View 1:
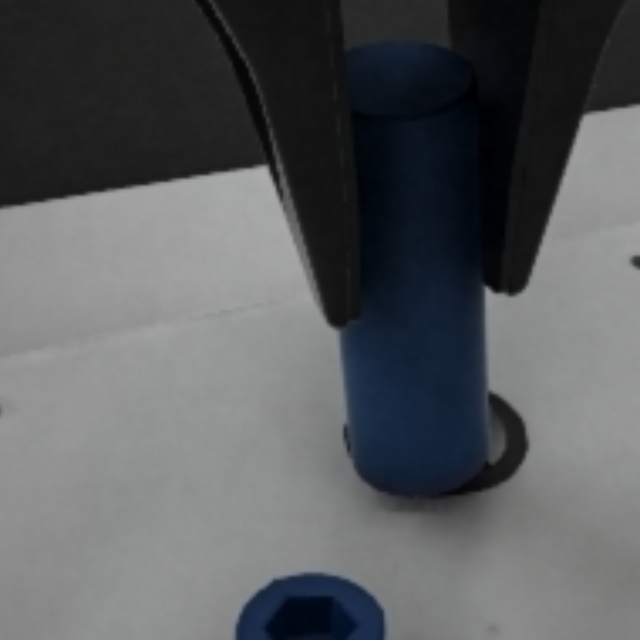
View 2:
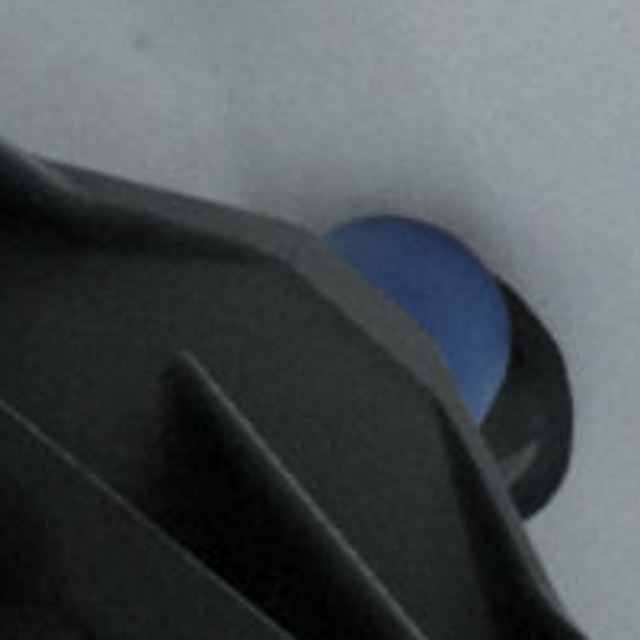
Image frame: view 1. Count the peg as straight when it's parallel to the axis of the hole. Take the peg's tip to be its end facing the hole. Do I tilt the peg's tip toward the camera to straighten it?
Yes.
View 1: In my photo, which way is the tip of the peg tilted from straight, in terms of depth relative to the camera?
Away from the camera
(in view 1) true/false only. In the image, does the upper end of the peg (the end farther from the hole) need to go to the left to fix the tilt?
false
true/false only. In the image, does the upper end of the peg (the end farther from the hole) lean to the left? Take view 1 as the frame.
true
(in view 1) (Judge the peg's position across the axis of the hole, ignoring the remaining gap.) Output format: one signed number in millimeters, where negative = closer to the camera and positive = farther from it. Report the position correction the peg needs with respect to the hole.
6
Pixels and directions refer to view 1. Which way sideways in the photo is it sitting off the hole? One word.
left
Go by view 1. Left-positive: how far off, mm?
2 mm
